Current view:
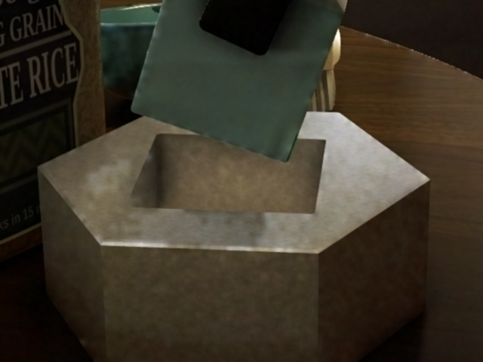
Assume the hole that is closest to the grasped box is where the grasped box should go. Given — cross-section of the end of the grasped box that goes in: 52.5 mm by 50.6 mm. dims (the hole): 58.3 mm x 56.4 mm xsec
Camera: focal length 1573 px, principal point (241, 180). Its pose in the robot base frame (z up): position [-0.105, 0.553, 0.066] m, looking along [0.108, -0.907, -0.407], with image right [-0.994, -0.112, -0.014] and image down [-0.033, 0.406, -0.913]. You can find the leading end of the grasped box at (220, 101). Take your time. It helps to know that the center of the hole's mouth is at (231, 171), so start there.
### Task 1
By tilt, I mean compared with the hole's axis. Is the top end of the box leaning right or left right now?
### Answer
Right
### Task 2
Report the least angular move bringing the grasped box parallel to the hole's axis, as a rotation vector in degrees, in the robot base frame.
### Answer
[5, 19, 0]
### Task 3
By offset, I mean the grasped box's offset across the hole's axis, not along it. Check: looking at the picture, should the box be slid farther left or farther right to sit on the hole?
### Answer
Farther right
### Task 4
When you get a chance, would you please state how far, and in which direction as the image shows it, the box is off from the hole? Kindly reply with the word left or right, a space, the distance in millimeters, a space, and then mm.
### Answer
left 3 mm
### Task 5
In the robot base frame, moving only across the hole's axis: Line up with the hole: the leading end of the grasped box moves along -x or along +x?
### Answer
-x
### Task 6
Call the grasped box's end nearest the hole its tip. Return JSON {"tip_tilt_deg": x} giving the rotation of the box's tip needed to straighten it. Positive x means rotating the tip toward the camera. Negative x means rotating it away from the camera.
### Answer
{"tip_tilt_deg": 8}
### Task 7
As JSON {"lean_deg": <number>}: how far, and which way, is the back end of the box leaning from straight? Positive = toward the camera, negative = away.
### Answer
{"lean_deg": 8}
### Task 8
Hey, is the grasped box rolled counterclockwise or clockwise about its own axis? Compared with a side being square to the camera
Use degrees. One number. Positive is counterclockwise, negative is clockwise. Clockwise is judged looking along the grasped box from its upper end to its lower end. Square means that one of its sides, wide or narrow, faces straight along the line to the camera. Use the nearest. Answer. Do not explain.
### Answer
0
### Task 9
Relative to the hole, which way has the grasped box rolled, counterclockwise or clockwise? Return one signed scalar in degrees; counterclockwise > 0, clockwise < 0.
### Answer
-1
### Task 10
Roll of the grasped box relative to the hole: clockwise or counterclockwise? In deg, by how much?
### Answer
1° clockwise
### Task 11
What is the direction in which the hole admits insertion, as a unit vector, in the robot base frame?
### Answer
[0.00, 0.00, -1.00]
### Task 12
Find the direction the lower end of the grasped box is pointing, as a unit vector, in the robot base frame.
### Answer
[0.32, -0.09, -0.94]
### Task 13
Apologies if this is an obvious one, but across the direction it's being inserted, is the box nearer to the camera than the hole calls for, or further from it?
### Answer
further
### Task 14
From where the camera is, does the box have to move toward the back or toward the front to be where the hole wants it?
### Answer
front
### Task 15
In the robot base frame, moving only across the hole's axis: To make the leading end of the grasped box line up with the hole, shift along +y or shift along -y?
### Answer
+y
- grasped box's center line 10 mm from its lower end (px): (229, 75)
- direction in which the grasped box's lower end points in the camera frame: [-0.29, 0.82, 0.50]
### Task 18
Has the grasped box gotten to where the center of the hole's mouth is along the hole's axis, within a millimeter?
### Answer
no
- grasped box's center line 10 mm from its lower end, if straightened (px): (220, 72)
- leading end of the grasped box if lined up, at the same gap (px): (230, 120)
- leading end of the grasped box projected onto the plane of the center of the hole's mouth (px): (221, 151)
